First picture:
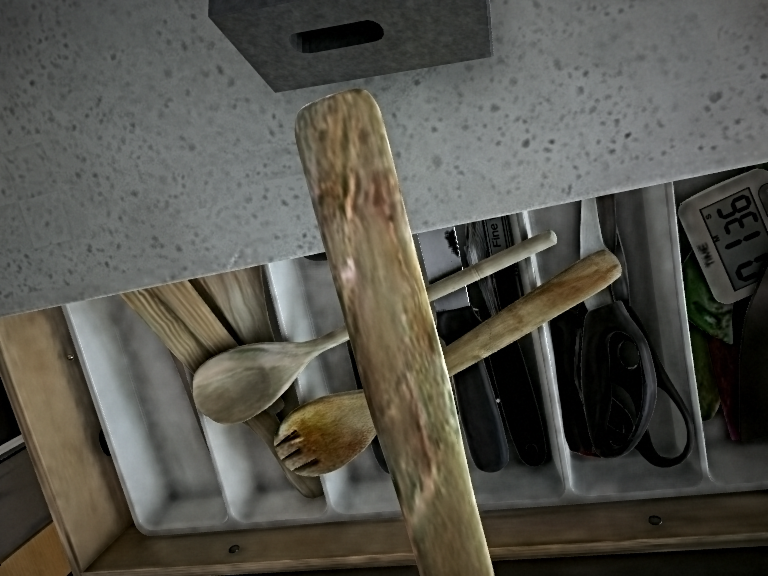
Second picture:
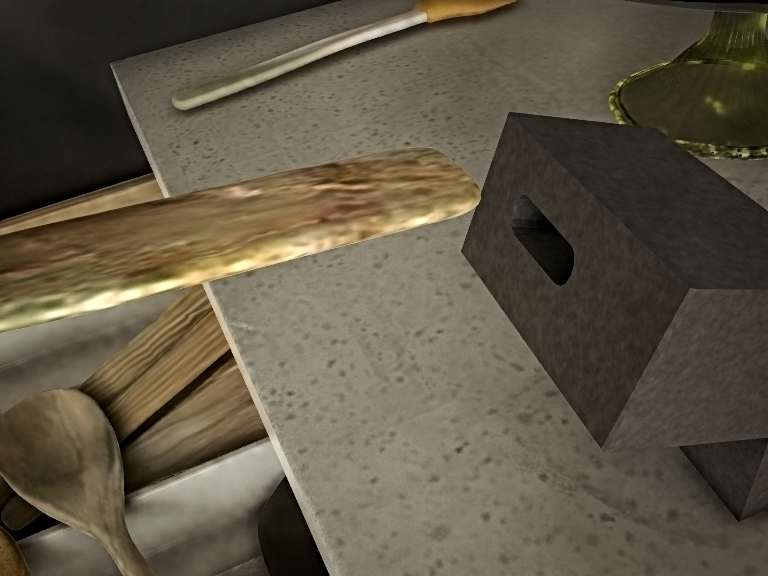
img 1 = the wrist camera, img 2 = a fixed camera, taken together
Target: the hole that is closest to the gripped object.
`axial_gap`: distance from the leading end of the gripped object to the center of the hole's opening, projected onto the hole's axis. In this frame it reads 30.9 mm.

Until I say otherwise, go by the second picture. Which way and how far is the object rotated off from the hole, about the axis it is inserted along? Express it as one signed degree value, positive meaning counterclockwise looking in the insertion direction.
-1.9°
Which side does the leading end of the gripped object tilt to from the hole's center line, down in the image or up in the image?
Up
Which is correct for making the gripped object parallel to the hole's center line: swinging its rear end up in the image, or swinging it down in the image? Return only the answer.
Up
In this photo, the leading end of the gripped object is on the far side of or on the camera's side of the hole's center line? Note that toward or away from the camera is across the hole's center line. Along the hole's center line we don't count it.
Camera's side
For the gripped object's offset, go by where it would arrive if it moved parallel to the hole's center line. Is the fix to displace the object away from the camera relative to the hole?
Yes
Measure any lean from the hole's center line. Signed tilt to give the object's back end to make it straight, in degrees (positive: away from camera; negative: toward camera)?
+4.4°
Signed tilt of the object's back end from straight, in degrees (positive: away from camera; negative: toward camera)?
-4.4°
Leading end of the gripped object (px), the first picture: (329, 95)
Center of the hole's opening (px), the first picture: (336, 37)
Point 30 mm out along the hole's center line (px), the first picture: (337, 124)
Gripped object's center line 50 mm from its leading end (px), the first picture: (376, 267)
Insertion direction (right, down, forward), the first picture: [-0.03, -0.99, 0.16]
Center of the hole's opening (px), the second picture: (540, 239)
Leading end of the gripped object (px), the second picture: (461, 173)
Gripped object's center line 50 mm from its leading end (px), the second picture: (251, 225)
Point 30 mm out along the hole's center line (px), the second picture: (436, 235)
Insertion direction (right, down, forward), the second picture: [0.92, 0.01, 0.39]
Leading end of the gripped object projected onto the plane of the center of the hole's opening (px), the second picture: (575, 181)
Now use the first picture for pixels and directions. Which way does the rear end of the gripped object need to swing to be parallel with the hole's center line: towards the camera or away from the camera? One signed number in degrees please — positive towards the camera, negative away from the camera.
7.5
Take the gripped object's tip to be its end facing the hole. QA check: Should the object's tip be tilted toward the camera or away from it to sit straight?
The tip should be tilted 7.5° away from the camera.
